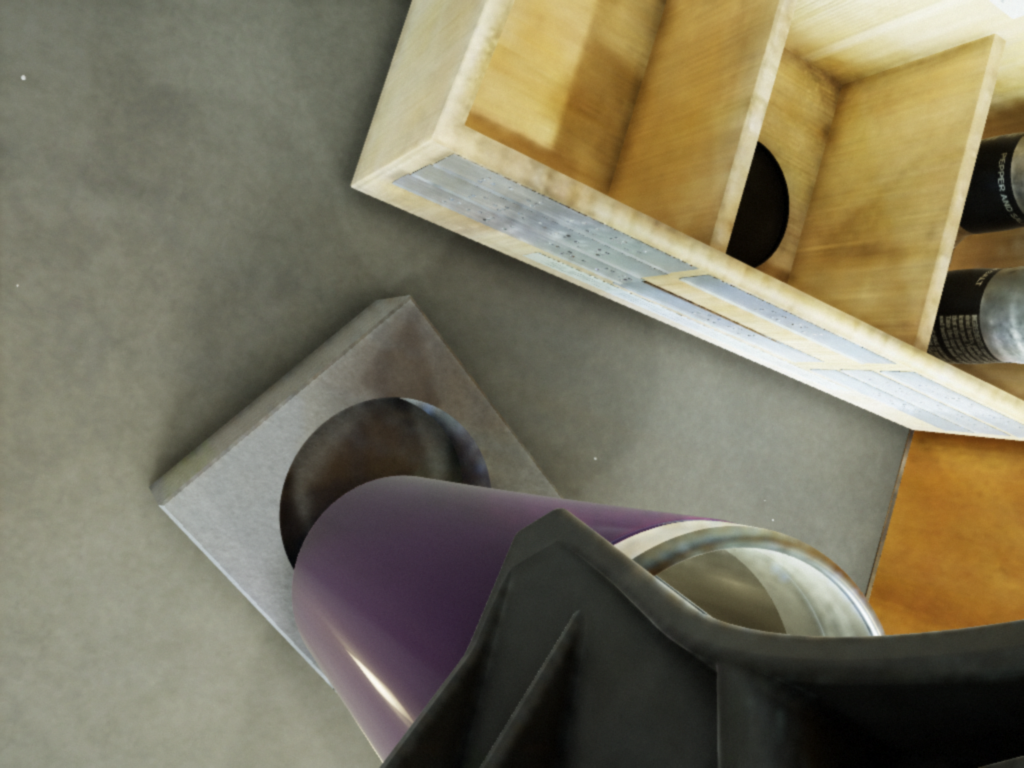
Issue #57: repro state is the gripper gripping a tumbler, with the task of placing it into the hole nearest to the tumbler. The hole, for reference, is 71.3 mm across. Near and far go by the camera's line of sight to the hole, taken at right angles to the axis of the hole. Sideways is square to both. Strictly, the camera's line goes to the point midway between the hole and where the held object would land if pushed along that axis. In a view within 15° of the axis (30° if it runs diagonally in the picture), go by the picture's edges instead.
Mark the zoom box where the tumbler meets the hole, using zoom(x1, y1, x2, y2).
zoom(180, 238, 710, 768)
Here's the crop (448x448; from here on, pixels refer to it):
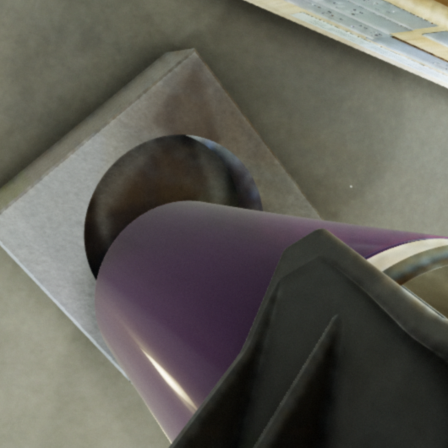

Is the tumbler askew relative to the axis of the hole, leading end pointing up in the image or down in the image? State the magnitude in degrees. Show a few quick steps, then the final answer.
Leading end at (182, 289)
50 mm back along its center line: (236, 322)
If it were straight, that would be at (233, 326)
The difference has a component of 4.5 px up in the image
At about 3.26 px/mm, that's 4.5 / 3.26 = 1.4 mm
Its tail end leans asin(1.4 / 50) = 2° that way, so its leading end points down in the image
So: Down, 2°

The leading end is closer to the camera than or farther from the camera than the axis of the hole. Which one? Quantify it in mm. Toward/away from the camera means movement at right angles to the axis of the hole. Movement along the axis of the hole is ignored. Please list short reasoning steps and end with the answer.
Leading end at (182, 289), hole at (178, 227)
Gap along the axis ≈ 5.7 mm
Pushed straight in, it lands at (177, 285)
Its miss has a component of 30.2 px farther from the camera
Scale that way ≈ 2.43 px/mm
Offset = 30.2 / 2.43 = 12.4 mm
So: Farther, 12.4 mm
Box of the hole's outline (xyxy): [84, 134, 263, 320]
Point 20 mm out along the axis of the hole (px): (196, 237)
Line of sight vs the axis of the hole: 21°
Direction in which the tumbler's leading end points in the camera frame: [-0.45, -0.02, 0.89]
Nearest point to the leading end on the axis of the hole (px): (183, 230)
